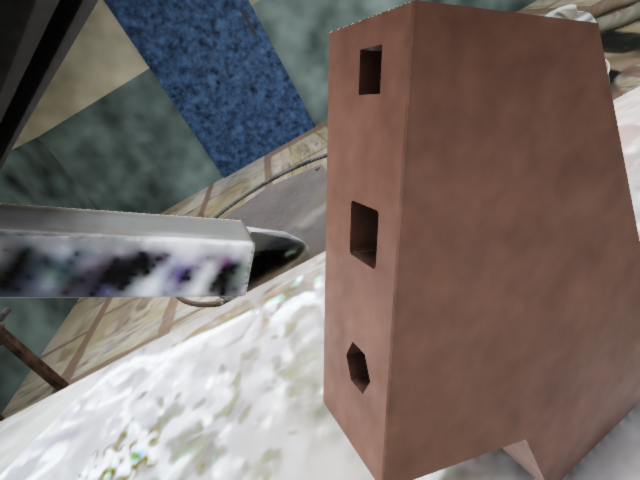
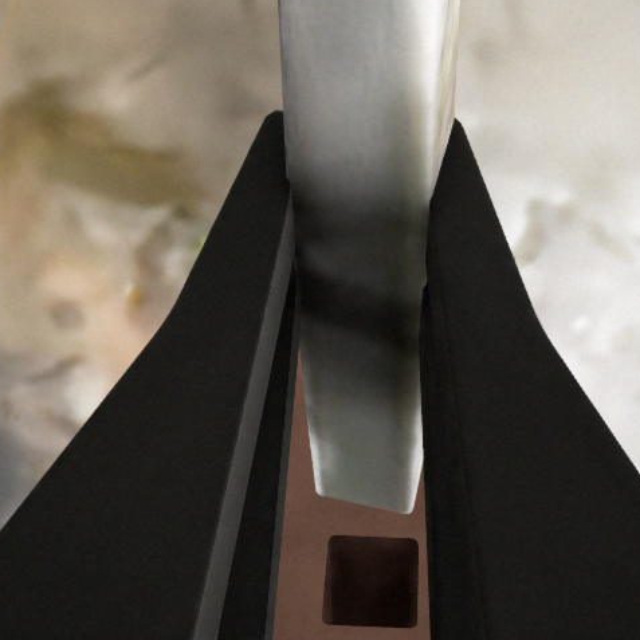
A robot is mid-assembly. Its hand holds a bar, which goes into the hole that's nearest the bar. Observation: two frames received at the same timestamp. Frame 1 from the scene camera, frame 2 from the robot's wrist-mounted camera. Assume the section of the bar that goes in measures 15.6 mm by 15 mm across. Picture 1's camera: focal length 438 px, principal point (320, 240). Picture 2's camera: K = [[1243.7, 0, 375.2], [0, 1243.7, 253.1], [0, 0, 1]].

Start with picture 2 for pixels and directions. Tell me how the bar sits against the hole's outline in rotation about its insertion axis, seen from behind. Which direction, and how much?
Clockwise, 10 degrees
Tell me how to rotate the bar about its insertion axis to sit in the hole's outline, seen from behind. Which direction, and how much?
Counterclockwise, 10 degrees
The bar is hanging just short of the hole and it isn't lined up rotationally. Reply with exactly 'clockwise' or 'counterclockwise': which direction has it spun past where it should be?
clockwise
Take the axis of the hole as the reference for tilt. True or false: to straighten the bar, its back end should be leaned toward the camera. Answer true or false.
false
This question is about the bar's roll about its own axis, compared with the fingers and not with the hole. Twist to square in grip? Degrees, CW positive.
-12°
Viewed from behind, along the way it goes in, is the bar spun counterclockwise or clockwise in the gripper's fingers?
clockwise
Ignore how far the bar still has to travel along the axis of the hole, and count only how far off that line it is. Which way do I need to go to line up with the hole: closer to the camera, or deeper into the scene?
Closer to the camera.
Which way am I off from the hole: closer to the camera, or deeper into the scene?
Deeper into the scene.
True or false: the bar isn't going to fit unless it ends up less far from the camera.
True
